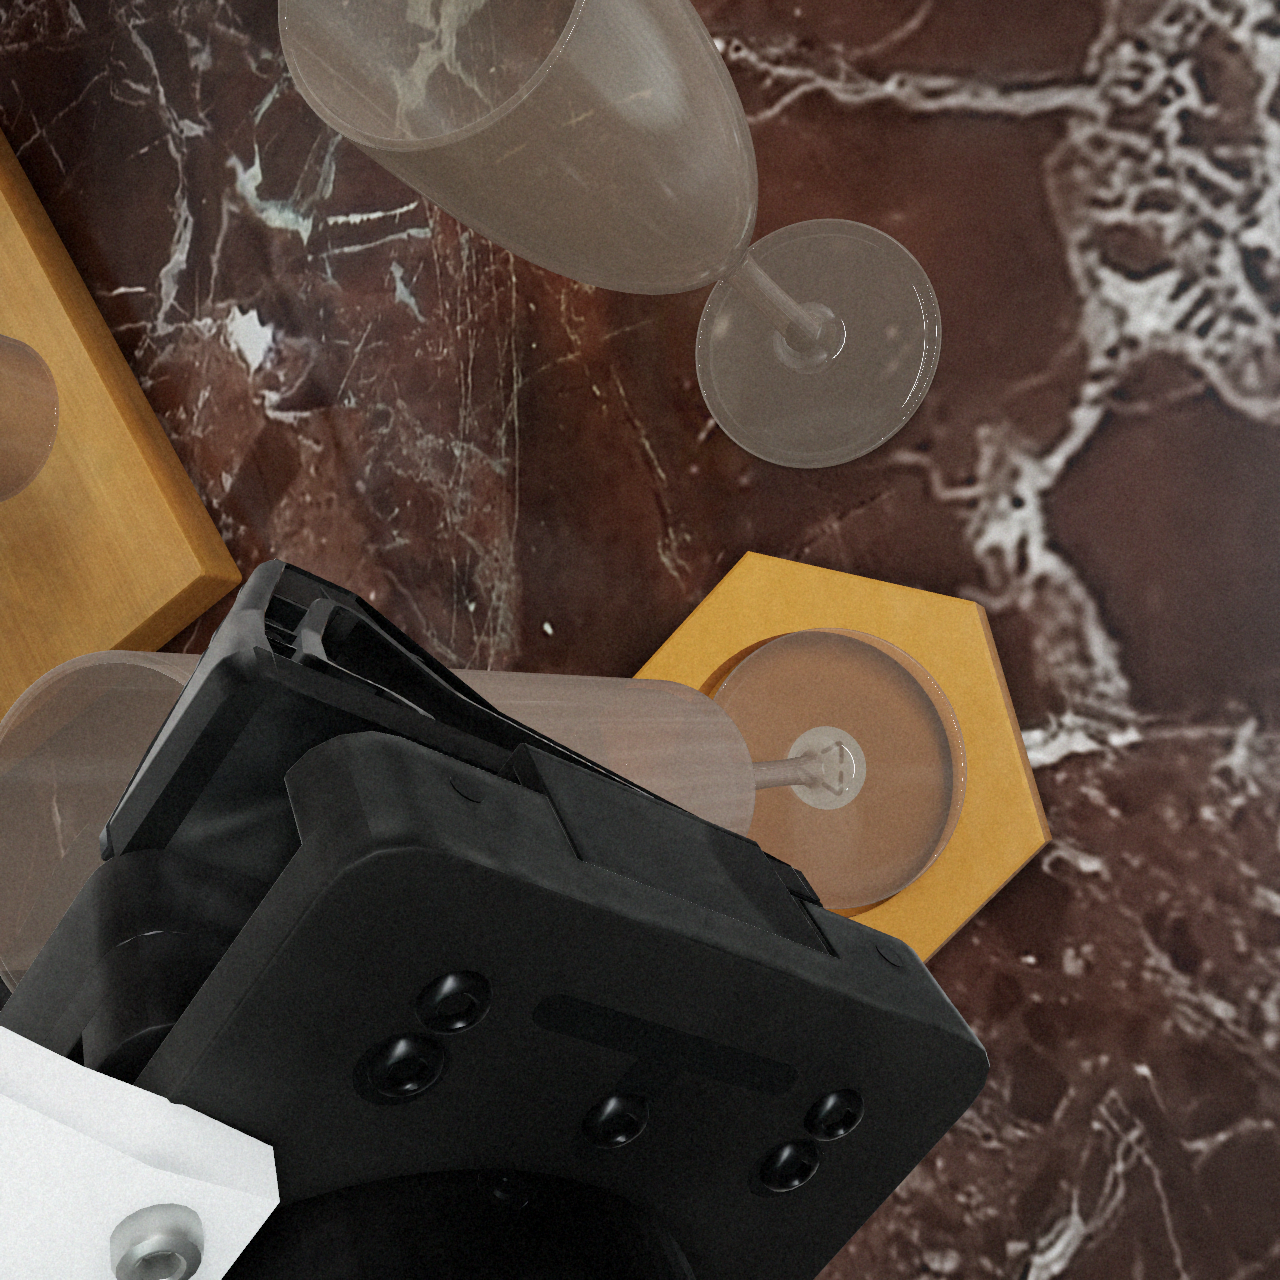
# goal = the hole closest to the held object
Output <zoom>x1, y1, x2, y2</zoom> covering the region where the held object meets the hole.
<zoom>510, 510, 1070, 1070</zoom>
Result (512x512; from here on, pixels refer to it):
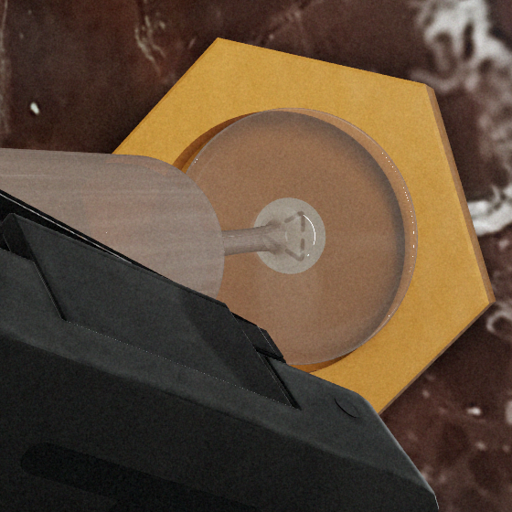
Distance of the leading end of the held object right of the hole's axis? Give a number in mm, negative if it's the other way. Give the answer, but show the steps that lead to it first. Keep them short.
Leading end at (291, 235), hole at (271, 242)
Gap along the axis ≈ 5.5 mm
Pushed straight in, it lands at (296, 235)
Its miss has a component of 24.2 px right
Scale that way ≈ 3.48 px/mm
Offset = 24.2 / 3.48 = 7.0 mm
So: 7.0
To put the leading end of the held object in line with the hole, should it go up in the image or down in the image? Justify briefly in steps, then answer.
Leading end at (291, 235), hole at (271, 242)
Gap along the axis ≈ 5.5 mm
Pushed straight in, it lands at (296, 235)
Its miss has a component of 7.5 px up in the image
Scale that way ≈ 3.59 px/mm
Offset = 7.5 / 3.59 = 2.1 mm
So: down
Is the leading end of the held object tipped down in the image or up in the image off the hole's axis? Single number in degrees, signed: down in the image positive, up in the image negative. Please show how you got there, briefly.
Leading end at (291, 235)
50 mm back along its center line: (225, 243)
If it were straight, that would be at (238, 235)
The difference has a component of 7.2 px down in the image
At about 4.13 px/mm, that's 7.2 / 4.13 = 1.7 mm
Its rear end leans asin(1.7 / 50) = 2° that way, so its leading end points up in the image
So: -2
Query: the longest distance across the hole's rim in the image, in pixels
266
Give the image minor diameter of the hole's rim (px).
255
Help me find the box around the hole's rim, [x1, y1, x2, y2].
[147, 110, 405, 376]
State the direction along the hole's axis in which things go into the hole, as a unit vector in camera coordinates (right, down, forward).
[0.37, 0.08, 0.93]
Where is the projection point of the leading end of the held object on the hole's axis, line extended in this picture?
(266, 243)
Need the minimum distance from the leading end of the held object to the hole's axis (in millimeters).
7.3
